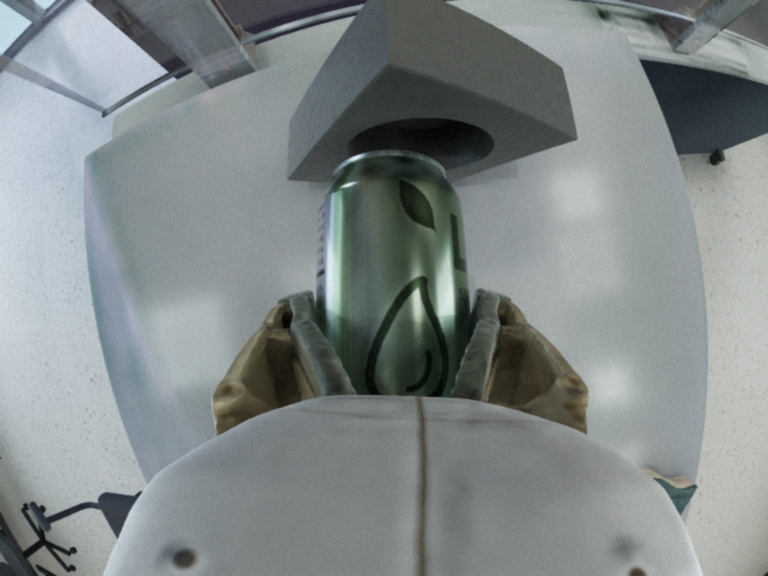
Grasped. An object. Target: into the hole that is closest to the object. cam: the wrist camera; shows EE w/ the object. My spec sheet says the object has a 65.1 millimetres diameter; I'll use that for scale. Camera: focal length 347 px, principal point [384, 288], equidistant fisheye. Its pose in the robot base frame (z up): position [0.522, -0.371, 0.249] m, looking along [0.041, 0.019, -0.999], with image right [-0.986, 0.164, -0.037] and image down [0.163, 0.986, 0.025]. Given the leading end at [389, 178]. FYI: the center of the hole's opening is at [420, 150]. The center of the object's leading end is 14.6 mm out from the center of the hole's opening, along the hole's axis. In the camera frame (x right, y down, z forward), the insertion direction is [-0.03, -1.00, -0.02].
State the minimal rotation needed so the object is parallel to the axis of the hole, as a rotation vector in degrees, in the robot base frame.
[-11, 1, 0]
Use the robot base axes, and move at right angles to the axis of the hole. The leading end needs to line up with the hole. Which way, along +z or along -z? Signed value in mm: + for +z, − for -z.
-1
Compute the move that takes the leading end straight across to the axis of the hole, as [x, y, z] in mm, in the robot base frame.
[-15.6, 2.2, -1.0]
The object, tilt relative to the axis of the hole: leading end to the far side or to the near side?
Far side
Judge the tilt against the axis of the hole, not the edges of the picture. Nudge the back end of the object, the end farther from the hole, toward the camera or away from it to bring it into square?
Away from it
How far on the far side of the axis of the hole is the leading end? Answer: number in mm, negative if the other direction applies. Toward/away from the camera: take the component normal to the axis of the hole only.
-2
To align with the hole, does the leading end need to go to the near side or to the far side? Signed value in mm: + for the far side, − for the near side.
+2
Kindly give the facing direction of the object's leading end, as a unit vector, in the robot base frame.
[-0.13, -0.97, -0.18]
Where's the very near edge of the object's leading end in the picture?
[384, 148]
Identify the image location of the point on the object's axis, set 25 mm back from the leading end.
[390, 227]
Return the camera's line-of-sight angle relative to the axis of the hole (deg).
69
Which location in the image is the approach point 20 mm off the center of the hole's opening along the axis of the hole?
[422, 189]
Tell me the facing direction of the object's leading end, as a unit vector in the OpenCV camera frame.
[-0.02, -0.99, 0.16]
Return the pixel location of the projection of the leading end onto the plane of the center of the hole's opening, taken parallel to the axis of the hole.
[388, 150]
